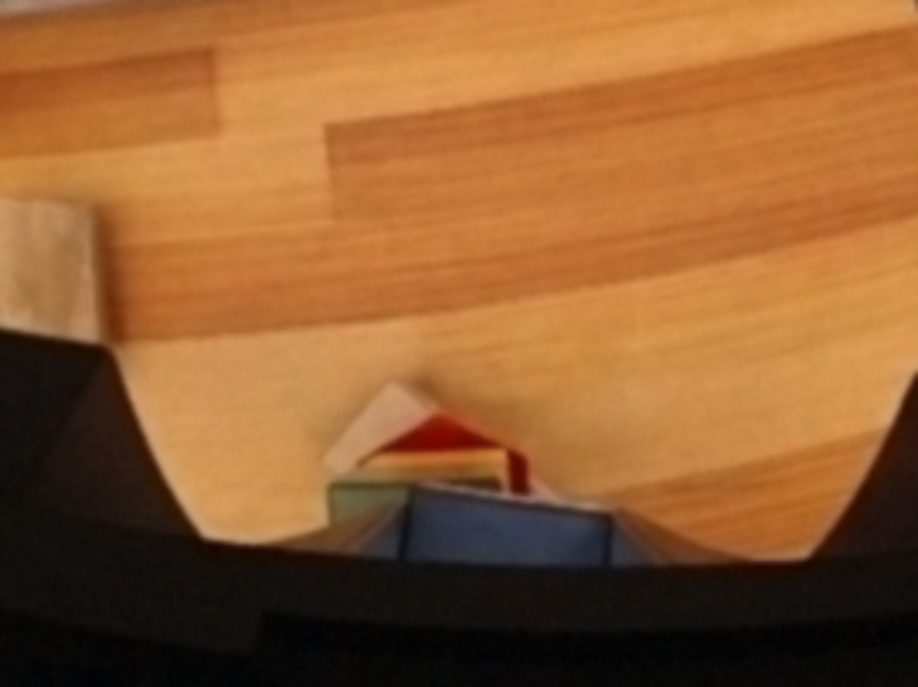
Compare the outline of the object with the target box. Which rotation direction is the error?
Clockwise

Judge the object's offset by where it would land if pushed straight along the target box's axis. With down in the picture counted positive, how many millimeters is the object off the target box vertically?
2 mm

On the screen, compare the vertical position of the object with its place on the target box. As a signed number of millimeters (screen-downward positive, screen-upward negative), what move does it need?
-2 mm

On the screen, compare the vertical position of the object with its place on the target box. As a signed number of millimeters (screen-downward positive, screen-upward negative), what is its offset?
+2 mm

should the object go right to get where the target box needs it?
no

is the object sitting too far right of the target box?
yes

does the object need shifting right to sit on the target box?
no
